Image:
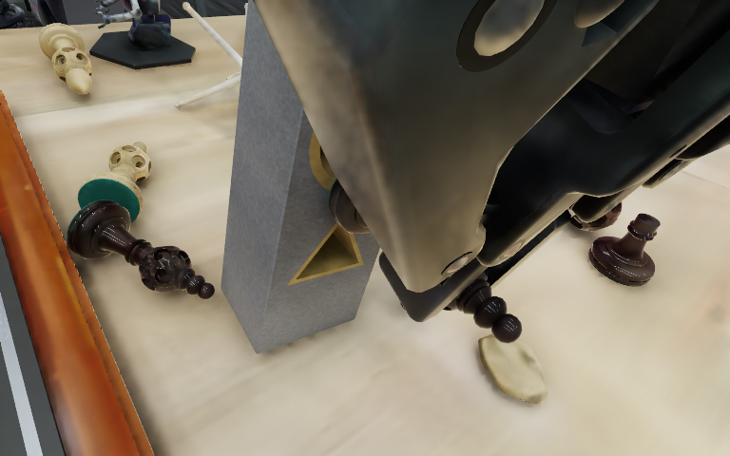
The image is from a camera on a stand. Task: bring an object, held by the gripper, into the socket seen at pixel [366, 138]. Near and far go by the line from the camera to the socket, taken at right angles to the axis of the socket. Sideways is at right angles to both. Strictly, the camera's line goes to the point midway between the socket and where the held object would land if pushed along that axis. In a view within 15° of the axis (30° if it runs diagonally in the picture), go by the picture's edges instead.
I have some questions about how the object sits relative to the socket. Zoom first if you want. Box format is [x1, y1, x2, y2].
[250, 86, 620, 456]
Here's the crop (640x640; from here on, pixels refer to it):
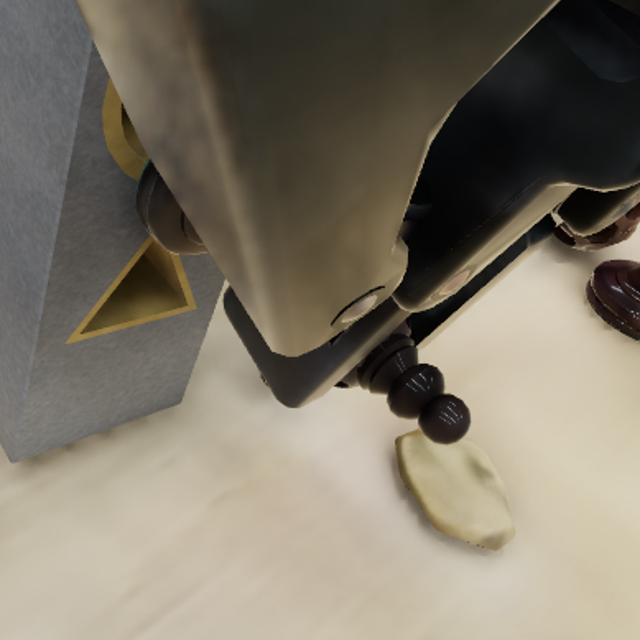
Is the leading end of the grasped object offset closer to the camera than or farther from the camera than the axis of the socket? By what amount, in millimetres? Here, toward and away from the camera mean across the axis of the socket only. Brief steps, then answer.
Leading end at (196, 174), socket at (200, 90)
Gap along the axis ≈ 2.0 mm
Pushed straight in, it lands at (190, 169)
Its miss has a component of 44.5 px farther from the camera
Scale that way ≈ 3.58 px/mm
Offset = 44.5 / 3.58 = 12.4 mm
Final answer: farther, 12.4 mm
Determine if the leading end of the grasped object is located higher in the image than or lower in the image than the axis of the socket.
lower
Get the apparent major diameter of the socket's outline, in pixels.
187 px
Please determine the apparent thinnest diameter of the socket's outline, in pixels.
129 px
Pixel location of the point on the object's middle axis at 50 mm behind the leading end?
(372, 353)
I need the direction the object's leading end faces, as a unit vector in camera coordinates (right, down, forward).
[-0.55, -0.61, 0.58]
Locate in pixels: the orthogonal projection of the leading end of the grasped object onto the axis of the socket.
(207, 96)
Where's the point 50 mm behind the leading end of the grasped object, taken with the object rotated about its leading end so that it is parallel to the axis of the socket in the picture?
(375, 350)
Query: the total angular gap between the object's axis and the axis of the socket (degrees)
1 deg
